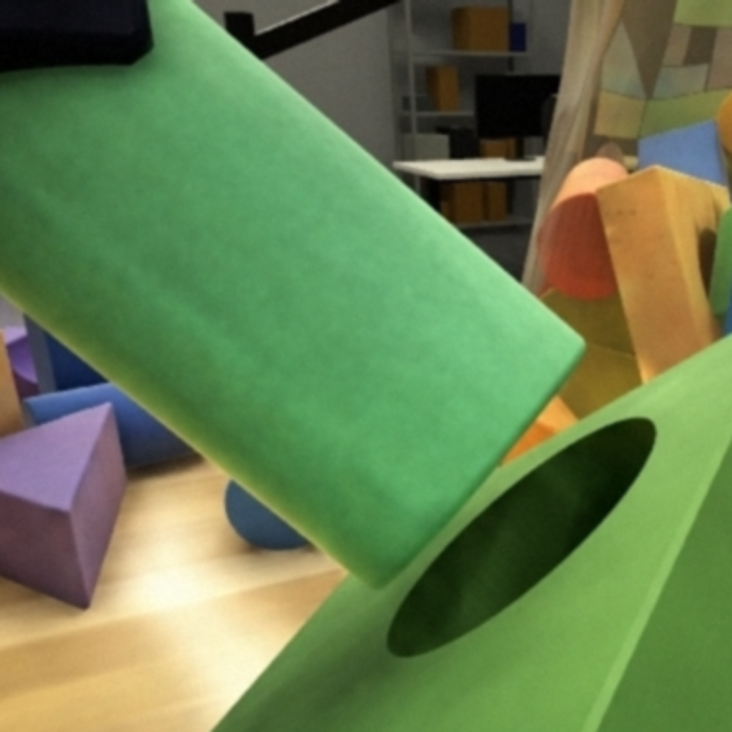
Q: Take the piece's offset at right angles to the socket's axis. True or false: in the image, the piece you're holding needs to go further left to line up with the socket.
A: True
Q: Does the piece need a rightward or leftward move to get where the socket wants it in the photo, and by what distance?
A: Leftward, 2 mm
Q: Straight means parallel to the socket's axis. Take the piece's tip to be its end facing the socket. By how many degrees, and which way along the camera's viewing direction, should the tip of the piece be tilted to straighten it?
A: 7° away from the camera
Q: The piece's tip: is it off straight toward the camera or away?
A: Toward, by 7°.
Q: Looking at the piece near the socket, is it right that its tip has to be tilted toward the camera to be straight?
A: No
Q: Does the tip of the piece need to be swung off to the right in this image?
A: No.
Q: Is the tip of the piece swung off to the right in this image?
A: Yes.
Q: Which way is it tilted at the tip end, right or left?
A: right
